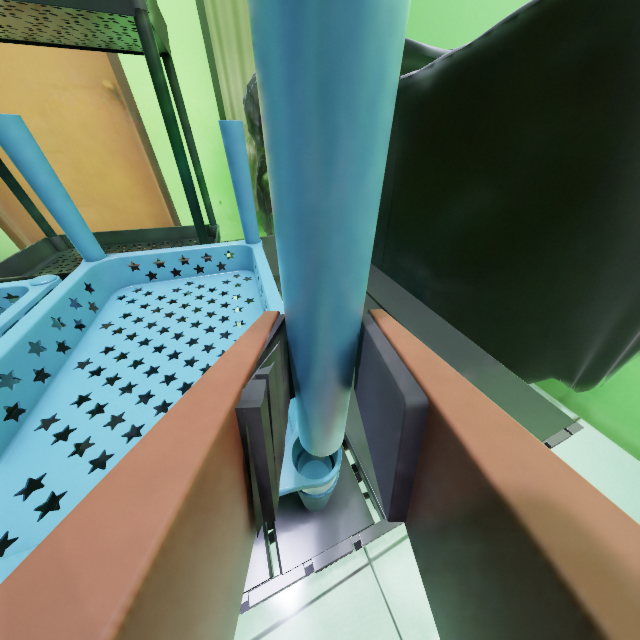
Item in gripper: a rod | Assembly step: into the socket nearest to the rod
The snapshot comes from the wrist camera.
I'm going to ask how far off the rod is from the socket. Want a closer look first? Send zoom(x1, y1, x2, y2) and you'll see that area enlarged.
zoom(170, 340, 420, 590)
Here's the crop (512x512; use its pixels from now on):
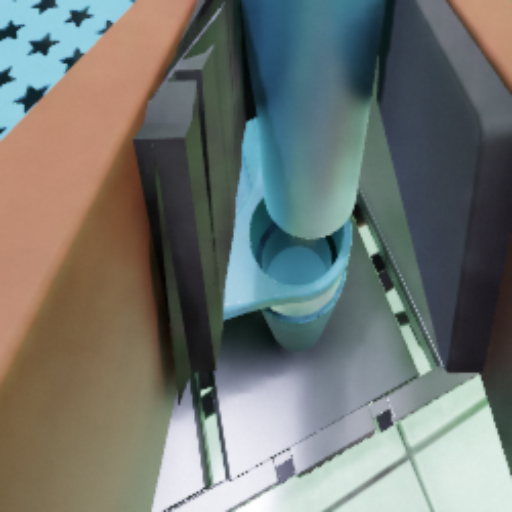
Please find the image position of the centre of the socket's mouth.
[296, 229]
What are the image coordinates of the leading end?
[309, 193]
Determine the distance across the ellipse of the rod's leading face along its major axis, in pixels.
91
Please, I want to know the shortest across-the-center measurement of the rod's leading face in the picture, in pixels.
90
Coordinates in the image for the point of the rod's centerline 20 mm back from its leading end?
[311, 129]
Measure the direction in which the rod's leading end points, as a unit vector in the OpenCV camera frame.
[-0.01, 0.83, 0.56]
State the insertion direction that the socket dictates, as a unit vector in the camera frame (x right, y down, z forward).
[-0.01, 0.77, 0.64]
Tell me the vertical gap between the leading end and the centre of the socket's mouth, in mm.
13
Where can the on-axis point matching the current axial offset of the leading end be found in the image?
[295, 203]
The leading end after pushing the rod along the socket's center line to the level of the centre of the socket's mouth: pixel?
[309, 219]
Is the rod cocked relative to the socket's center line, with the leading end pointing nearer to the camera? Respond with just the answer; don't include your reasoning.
Yes
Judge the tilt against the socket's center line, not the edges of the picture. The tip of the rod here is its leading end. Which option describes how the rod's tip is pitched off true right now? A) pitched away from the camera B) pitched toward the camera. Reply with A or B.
B
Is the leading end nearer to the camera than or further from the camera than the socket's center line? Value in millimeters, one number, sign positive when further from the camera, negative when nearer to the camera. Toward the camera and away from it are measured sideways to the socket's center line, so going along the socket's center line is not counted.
2
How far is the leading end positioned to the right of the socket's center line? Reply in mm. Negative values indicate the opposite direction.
3
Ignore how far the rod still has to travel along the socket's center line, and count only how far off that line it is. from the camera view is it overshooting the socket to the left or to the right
to the right
